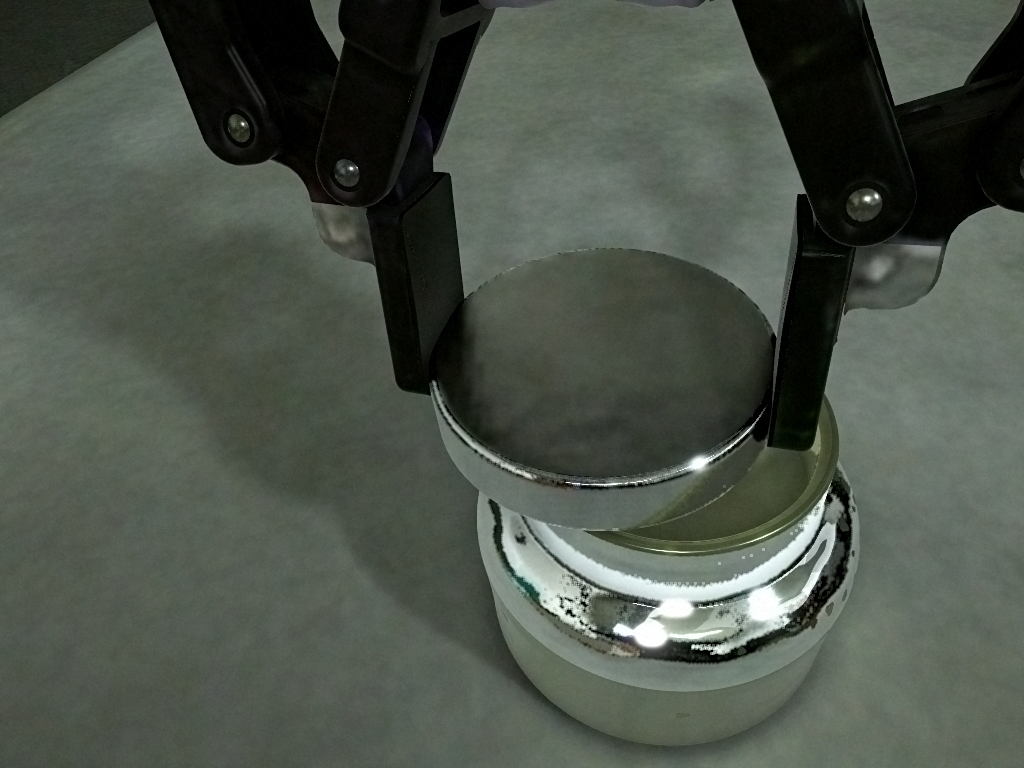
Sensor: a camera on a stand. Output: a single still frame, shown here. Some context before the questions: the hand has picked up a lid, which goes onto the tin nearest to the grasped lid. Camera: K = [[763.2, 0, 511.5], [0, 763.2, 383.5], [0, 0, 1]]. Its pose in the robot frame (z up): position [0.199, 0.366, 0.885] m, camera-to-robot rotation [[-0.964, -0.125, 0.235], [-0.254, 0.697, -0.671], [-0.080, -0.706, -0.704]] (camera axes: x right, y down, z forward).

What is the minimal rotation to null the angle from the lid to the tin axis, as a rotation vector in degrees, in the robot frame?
[0, -1, 0]
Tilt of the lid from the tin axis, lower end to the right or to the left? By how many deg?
right, 1 degree
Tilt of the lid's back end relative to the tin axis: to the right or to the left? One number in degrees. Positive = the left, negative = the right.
1
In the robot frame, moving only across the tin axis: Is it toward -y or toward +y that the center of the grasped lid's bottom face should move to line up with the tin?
+y
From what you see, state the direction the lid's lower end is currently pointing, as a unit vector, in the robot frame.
[-0.02, 0.00, -1.00]
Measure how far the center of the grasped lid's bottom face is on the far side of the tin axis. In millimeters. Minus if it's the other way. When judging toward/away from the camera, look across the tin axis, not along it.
3.4
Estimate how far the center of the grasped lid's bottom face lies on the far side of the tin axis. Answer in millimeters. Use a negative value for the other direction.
3.4
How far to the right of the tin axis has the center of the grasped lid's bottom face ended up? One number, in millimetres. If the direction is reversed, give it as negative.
-13.1
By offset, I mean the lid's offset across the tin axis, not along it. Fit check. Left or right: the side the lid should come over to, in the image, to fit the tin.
Right
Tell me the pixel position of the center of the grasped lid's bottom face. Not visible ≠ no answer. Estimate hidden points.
(601, 393)
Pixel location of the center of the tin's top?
(669, 414)
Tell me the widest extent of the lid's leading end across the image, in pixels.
335 px
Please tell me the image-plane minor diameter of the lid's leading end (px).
240 px
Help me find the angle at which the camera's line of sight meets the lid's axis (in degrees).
44 degrees
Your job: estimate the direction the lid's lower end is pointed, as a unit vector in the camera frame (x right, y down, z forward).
[0.10, 0.71, 0.70]
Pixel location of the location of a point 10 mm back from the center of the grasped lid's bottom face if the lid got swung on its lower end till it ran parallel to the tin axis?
(601, 355)
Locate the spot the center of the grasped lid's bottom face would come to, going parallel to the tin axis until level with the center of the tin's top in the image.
(601, 398)
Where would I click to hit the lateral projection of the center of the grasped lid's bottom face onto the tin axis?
(670, 409)
